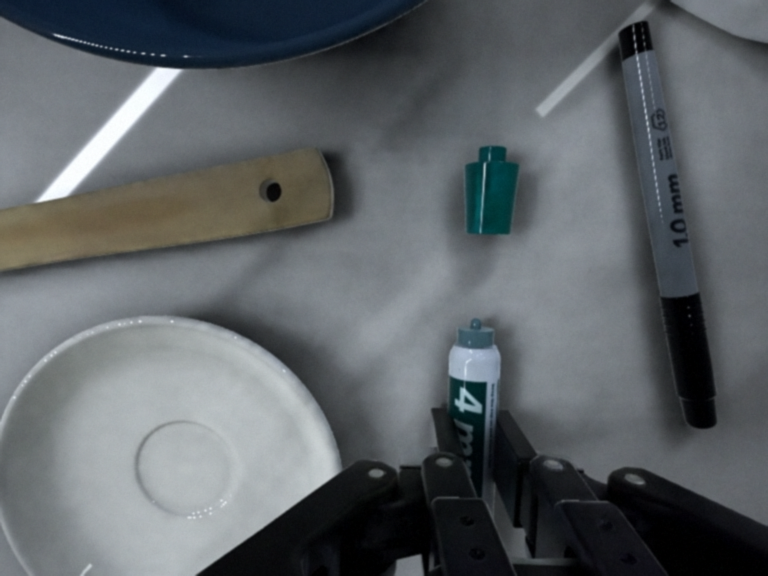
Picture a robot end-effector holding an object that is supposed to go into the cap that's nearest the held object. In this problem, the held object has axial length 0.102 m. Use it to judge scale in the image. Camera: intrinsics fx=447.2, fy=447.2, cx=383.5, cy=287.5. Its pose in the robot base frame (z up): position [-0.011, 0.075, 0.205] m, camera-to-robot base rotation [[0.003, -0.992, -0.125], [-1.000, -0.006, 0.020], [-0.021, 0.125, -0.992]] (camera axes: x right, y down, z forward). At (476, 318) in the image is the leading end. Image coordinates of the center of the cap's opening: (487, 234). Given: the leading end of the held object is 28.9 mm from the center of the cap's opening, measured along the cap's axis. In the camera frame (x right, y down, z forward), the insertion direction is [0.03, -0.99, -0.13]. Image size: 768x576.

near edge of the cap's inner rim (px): (488, 234)
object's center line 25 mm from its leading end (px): (473, 388)
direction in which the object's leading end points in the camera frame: [0.02, -1.00, -0.08]
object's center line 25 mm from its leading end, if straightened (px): (472, 387)
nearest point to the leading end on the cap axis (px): (483, 318)
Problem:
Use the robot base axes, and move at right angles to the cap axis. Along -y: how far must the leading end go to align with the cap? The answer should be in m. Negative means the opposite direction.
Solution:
0.0024
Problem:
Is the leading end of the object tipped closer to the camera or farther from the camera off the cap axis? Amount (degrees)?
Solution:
3° farther
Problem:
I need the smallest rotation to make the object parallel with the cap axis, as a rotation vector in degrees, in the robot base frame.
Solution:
[0, -3, 0]
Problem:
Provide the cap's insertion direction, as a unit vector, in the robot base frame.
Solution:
[1.00, -0.02, 0.00]
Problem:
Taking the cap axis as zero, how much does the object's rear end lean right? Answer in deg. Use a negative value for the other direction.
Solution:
1
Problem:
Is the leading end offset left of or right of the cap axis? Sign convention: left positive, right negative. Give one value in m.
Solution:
0.0024
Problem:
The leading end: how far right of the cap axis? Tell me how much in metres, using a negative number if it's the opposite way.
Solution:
-0.0024
